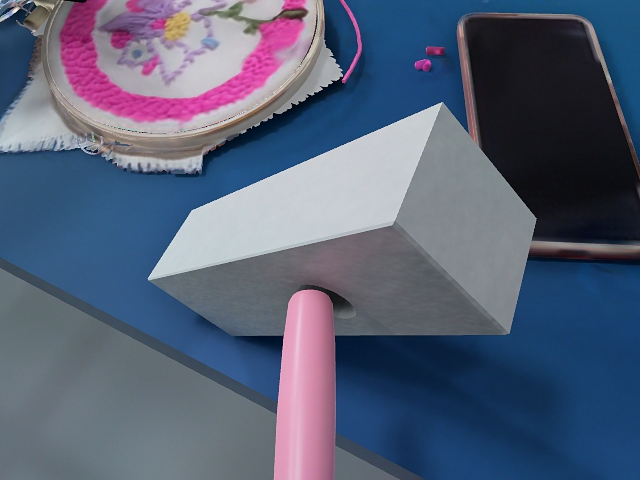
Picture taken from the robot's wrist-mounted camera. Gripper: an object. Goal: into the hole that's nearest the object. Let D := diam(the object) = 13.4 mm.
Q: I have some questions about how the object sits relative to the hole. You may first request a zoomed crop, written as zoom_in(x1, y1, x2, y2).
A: zoom_in(110, 160, 430, 480)
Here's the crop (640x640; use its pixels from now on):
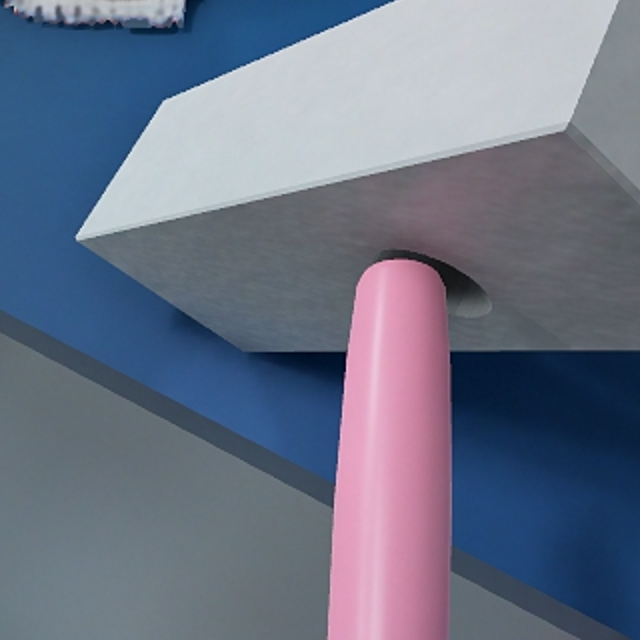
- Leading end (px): (401, 280)
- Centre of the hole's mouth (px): (431, 284)
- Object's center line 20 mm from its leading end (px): (396, 422)
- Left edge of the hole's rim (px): (373, 257)
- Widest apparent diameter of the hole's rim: 128 px
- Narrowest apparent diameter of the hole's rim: 48 px
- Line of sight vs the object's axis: 59°
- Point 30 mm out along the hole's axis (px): (342, 485)
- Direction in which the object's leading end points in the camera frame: [0.02, -0.79, 0.61]
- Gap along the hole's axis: 4.0 mm
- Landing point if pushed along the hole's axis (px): (413, 254)
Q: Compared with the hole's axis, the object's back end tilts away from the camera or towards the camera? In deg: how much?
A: 11° towards
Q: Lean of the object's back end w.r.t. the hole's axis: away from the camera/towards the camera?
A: Towards
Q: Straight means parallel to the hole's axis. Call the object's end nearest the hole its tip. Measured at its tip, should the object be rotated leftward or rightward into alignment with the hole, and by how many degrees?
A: Rightward, 19°
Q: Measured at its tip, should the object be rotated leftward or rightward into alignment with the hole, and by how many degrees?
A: Rightward, 19°
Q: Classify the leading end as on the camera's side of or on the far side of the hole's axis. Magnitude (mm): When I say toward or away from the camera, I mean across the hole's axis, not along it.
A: 7.0 mm to the camera's side
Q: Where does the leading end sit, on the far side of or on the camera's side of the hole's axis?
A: Camera's side
